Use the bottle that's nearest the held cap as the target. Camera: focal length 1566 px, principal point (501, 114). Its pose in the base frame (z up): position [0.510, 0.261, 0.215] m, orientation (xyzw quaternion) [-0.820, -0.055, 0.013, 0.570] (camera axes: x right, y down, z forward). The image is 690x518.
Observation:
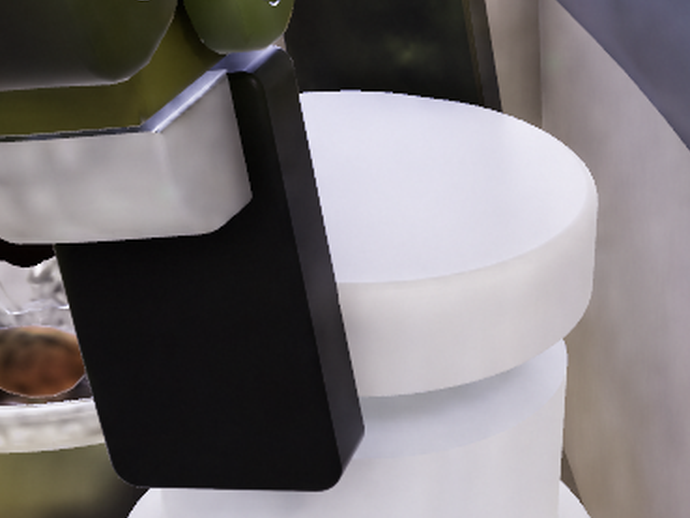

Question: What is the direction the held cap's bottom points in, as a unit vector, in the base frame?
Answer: [0.00, 0.02, -1.00]

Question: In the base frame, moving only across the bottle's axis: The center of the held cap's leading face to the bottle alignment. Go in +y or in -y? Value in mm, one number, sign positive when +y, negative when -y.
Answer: -1.3

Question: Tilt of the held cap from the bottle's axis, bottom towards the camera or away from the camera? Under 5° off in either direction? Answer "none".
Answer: none

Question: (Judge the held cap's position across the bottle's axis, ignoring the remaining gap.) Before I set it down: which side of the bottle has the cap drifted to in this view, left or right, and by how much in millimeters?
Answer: Left, 0.8 millimeters

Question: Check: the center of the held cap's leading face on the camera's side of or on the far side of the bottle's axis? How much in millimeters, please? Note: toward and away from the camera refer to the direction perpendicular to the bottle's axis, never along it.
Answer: 1.5 mm to the far side

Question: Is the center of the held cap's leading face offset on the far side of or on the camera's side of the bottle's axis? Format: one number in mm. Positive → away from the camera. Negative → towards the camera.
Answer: 1.5

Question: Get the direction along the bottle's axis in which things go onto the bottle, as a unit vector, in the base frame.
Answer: [0.00, 0.00, -1.00]

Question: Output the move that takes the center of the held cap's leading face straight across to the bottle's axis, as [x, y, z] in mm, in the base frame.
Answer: [1.0, -1.3, 0.0]

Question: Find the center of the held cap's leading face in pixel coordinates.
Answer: (355, 272)

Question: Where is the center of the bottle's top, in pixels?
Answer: (363, 344)

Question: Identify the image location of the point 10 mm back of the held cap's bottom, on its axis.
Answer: (356, 179)

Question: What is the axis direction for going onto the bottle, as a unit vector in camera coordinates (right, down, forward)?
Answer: [-0.04, 0.94, 0.35]

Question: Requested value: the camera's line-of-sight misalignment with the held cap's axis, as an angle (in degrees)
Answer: 62.6

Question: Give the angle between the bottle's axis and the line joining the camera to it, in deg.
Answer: 61.0

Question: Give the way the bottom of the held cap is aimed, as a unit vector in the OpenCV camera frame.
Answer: [-0.04, 0.93, 0.37]

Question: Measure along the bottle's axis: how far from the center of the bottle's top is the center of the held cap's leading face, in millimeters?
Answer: 7.3 mm

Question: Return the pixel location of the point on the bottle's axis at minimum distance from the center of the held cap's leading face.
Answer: (363, 278)

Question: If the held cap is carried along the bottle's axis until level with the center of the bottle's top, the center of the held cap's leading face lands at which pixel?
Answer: (355, 337)
